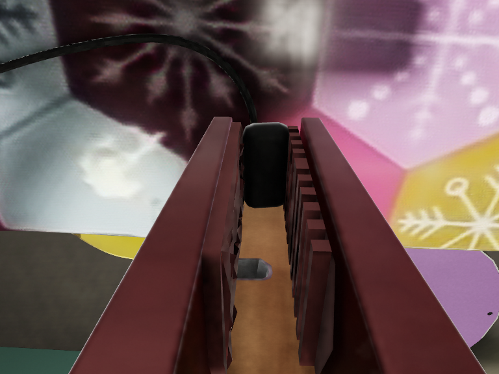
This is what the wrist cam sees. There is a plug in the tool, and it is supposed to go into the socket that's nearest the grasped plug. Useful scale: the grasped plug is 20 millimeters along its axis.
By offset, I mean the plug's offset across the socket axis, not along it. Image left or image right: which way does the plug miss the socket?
Image right
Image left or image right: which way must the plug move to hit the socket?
Image left
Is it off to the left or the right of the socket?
right
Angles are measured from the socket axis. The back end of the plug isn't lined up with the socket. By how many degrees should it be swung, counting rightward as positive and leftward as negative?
+6°
